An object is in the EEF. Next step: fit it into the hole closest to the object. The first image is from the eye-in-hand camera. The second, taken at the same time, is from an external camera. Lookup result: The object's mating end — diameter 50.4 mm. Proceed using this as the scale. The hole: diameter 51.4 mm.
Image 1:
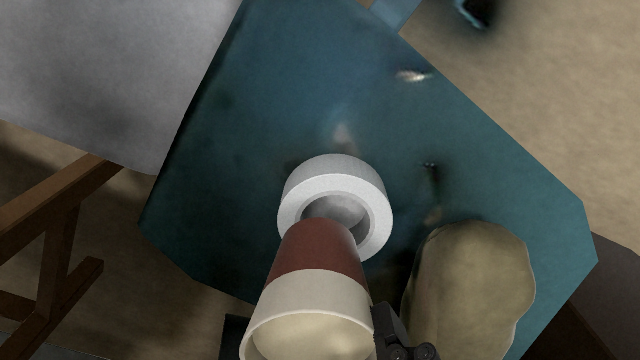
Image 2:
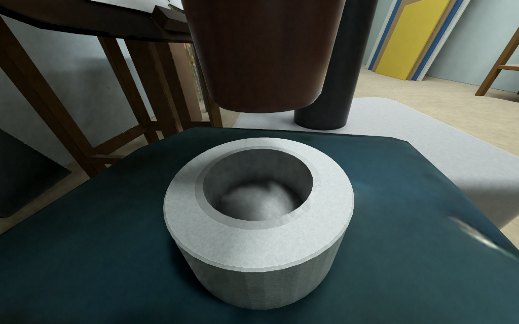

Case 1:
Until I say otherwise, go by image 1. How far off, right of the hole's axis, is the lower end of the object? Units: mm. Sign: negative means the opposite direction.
-10.7
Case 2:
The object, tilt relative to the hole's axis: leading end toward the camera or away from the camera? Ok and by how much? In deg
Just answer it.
away, 1°
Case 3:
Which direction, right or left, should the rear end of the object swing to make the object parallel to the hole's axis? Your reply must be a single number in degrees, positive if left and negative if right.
0
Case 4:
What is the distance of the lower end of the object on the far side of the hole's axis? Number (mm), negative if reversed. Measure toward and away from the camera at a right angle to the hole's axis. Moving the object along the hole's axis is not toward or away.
-9.1
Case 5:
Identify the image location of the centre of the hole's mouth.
(334, 225)
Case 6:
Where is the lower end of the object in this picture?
(318, 244)
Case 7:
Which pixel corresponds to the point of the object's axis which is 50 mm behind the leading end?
(315, 311)
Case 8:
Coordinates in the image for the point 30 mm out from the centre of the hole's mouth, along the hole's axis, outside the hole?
(335, 253)
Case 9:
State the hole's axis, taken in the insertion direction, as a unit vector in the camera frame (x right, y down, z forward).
[0.02, -0.48, 0.87]
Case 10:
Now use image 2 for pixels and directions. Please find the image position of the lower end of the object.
(264, 98)
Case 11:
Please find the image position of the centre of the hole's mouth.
(257, 175)
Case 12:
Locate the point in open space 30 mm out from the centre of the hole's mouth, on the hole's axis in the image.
(253, 114)
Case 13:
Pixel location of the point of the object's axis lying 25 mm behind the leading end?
(263, 24)
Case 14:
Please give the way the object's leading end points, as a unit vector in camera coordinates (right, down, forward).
[0.04, 0.83, 0.56]
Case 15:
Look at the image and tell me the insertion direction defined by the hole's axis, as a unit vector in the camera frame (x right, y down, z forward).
[0.05, 0.82, 0.56]
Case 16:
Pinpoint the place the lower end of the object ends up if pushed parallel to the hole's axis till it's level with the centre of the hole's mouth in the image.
(266, 159)
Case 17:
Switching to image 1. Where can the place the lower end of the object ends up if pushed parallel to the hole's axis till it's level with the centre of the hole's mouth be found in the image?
(319, 214)
